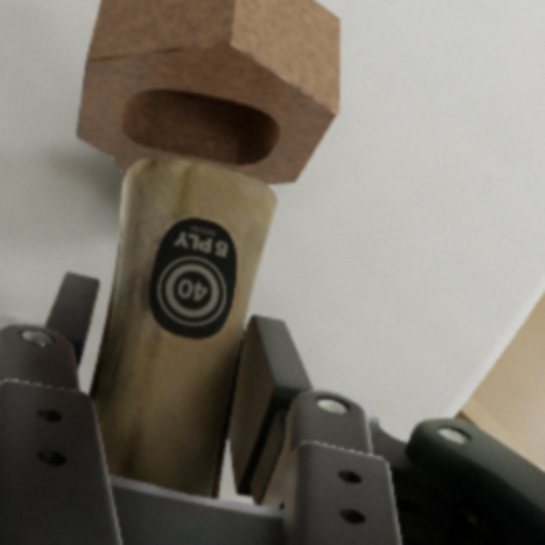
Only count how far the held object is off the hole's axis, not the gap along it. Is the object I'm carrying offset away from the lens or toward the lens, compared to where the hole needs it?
It's offset away from the lens.
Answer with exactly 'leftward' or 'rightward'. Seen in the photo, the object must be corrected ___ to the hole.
leftward
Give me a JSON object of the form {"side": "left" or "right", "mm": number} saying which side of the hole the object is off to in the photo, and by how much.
{"side": "right", "mm": 2}
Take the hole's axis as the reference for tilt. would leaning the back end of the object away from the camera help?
yes
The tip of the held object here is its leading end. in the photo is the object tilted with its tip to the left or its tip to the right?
right
